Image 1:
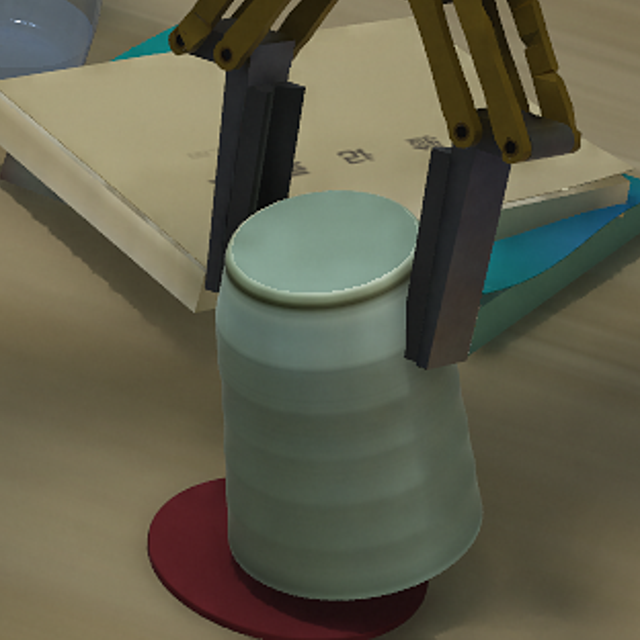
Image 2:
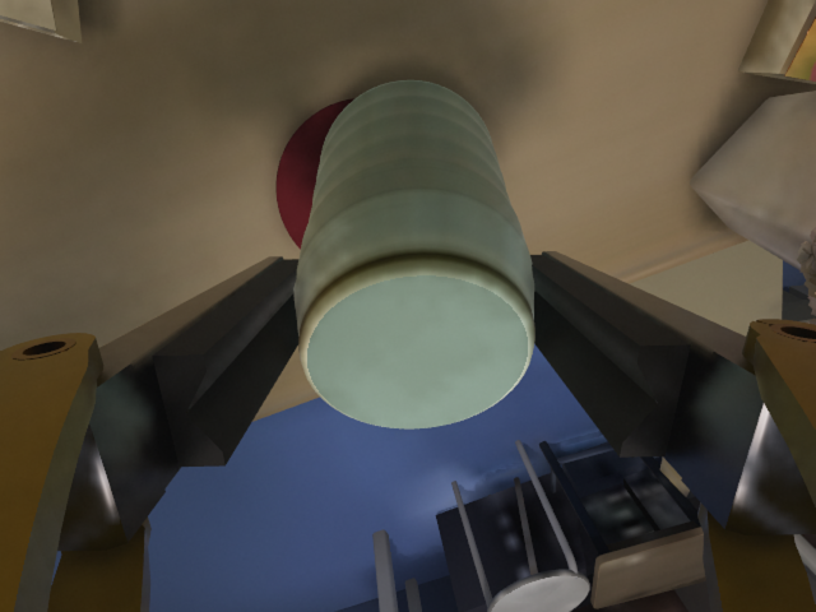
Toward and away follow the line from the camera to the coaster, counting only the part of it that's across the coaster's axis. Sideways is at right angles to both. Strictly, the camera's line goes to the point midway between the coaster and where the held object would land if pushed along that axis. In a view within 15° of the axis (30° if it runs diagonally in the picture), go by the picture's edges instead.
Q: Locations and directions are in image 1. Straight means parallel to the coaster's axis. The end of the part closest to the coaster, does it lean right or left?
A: It leans right.
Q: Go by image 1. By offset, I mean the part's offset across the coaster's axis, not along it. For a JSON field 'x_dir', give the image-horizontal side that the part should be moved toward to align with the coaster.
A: left
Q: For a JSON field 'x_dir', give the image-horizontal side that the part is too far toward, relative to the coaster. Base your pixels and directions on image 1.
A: right
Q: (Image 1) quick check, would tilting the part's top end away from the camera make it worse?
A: no
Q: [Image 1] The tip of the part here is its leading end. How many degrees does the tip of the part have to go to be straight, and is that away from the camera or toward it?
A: 4°, toward the camera
